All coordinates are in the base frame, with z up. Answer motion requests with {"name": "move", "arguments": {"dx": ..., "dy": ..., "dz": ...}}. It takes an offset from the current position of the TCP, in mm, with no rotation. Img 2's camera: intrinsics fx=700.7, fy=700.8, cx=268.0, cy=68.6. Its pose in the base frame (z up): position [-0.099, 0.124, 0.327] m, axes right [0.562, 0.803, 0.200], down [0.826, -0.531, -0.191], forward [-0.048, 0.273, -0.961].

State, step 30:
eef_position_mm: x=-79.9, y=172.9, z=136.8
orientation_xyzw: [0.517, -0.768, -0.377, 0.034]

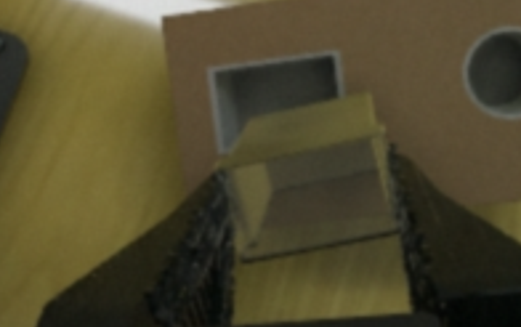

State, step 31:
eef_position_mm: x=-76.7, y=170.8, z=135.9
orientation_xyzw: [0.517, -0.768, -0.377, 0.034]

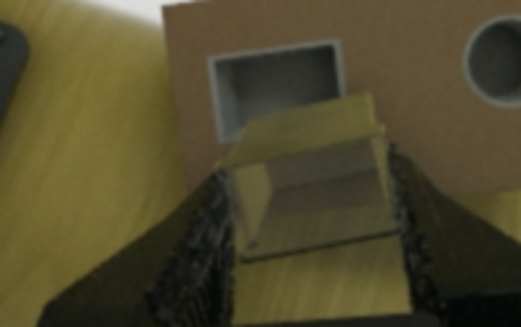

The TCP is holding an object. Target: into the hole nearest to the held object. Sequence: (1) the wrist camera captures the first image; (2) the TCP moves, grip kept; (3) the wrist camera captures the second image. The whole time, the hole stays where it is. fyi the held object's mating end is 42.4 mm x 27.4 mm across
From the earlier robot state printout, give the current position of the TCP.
x=-76.7, y=170.8, z=135.9
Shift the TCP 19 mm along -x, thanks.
{"name": "move", "arguments": {"dx": -19.0, "dy": 0.0, "dz": 0.0}}
